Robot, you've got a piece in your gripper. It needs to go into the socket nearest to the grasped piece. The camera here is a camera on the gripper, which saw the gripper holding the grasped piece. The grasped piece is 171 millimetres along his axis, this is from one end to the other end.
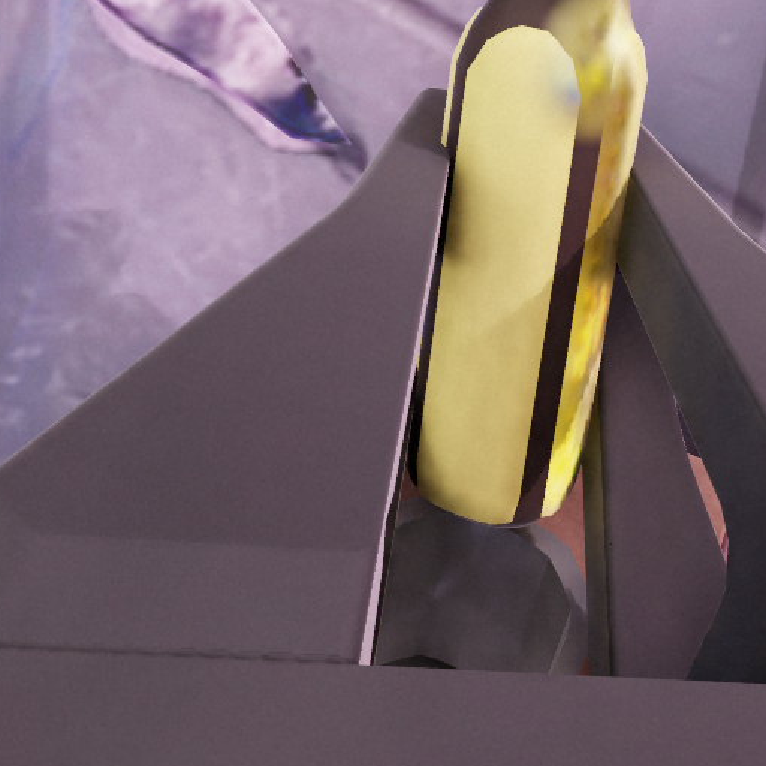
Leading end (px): (488, 495)
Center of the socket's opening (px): (462, 608)
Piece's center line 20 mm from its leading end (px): (514, 316)
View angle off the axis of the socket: 33 deg
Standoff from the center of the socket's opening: 0.0111 m
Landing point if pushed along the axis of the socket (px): (469, 562)
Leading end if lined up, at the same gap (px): (481, 540)
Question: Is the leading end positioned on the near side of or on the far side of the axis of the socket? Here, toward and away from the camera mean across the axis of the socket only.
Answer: Far side
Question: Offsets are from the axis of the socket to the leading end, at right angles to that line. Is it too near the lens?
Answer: No
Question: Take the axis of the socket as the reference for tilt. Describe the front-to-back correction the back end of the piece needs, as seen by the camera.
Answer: Leaning toward the camera
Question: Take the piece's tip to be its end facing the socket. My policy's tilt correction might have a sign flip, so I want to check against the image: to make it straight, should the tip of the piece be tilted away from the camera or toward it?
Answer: The tip should be tilted away from the camera.
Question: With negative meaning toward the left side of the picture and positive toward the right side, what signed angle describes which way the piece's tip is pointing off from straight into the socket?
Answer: +6°
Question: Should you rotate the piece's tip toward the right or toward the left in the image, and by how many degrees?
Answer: Toward the left, 6°
